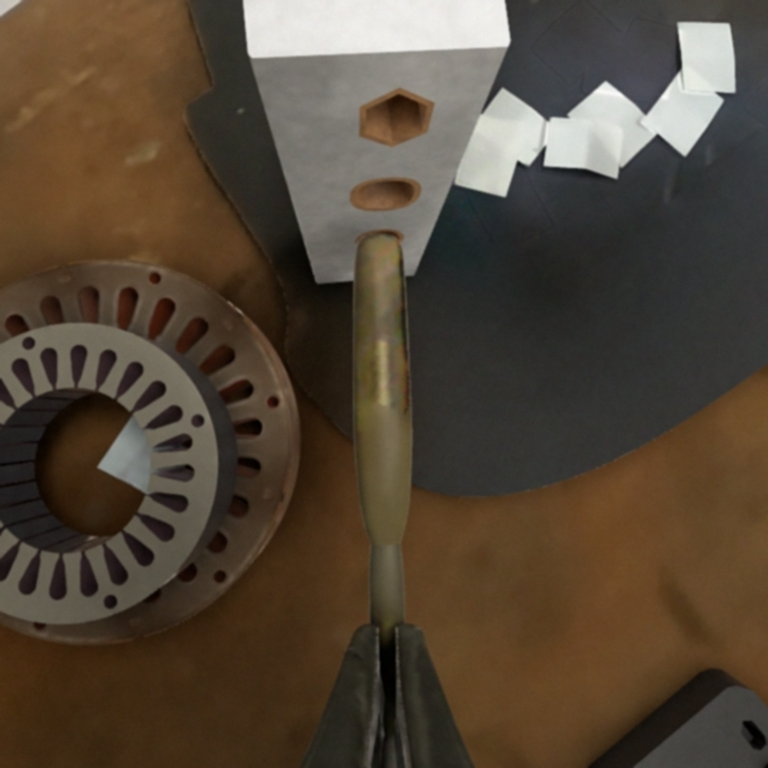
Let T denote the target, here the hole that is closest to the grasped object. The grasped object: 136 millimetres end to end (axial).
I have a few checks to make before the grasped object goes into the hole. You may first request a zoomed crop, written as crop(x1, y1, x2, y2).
crop(240, 100, 570, 430)
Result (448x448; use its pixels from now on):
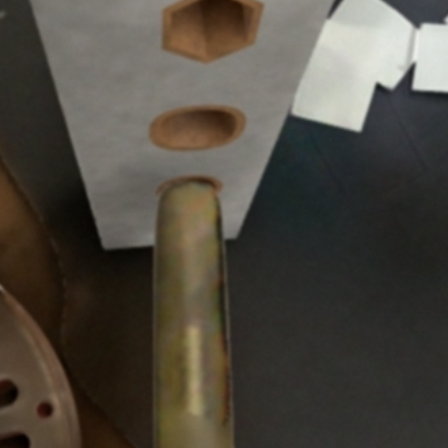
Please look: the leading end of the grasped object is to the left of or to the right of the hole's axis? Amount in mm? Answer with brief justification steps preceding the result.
Leading end at [188, 191], hole at [197, 129]
Gap along the axis ≈ 7.8 mm
Pushed straight in, it lands at [183, 150]
Its miss has a component of 16.1 px to the left
Scale that way ≈ 5.57 px/mm
Offset = 16.1 / 5.57 = 2.9 mm
So: 2.9 mm left
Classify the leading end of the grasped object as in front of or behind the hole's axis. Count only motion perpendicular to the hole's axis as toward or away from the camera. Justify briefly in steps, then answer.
Leading end at [188, 191], hole at [197, 129]
Gap along the axis ≈ 7.8 mm
Pushed straight in, it lands at [183, 150]
Its miss has a component of 19.2 px away from the viewer
Scale that way ≈ 2.8 px/mm
Offset = 19.2 / 2.8 = 6.9 mm
So: behind
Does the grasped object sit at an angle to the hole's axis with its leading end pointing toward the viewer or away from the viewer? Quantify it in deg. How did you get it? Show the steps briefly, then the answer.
If it were straight, the grasped object would be seen about 67° from end-on
It's seen about 62° from end-on
Its tail end leans 67 - 62 = 5° toward the viewer, so its leading end points away from the viewer
So: 5 degrees away
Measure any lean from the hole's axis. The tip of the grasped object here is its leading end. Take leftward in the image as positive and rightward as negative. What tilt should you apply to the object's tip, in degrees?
5°
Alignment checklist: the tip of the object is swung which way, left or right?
right
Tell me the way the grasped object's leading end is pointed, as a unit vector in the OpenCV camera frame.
[-0.02, -0.99, 0.16]
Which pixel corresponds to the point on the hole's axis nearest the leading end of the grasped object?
[202, 172]
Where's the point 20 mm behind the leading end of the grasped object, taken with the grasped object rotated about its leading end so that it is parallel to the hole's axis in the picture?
[200, 297]
